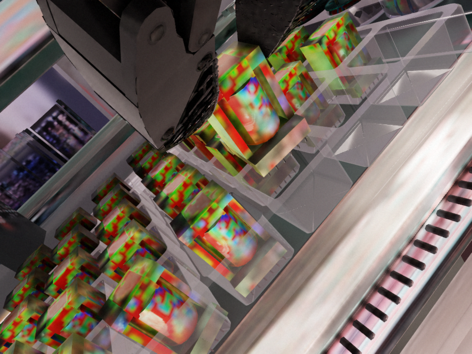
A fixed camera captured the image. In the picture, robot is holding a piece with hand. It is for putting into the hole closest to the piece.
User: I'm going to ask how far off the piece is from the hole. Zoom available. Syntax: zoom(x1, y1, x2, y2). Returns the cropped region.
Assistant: zoom(160, 10, 370, 220)
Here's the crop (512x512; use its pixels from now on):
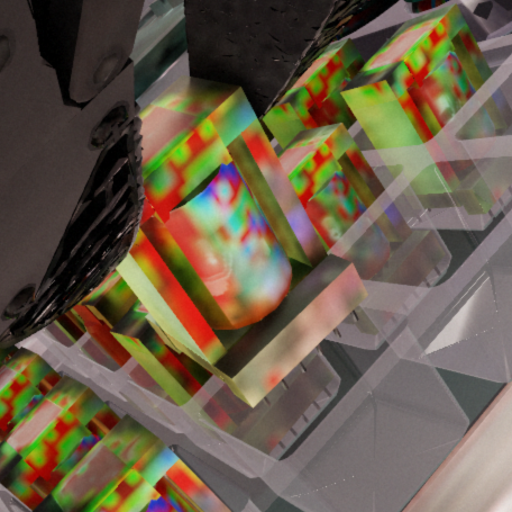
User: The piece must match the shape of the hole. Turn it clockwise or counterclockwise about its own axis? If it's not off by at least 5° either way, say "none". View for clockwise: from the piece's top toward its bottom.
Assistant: none
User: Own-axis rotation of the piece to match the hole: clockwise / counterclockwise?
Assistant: counterclockwise
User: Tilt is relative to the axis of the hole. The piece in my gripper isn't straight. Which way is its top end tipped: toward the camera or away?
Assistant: Toward the camera.
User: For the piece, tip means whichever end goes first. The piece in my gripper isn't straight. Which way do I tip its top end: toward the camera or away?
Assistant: Away from the camera.
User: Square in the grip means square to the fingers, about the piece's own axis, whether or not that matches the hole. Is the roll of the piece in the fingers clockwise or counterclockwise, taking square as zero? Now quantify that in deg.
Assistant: clockwise, 5°
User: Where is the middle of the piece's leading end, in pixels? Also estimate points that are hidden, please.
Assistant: [269, 336]
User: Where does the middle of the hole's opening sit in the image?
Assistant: [294, 371]
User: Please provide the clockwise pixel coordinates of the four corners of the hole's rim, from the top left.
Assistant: [304, 297], [414, 317], [282, 464], [194, 416]
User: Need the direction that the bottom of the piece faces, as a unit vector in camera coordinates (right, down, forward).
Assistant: [0.49, 0.59, 0.64]
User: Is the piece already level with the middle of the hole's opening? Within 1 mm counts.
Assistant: no
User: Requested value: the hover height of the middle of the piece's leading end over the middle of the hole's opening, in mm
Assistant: 10.6 mm
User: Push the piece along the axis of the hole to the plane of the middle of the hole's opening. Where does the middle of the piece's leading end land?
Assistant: [296, 369]
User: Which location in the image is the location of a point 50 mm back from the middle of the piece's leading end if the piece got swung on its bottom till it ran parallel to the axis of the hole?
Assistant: [119, 150]
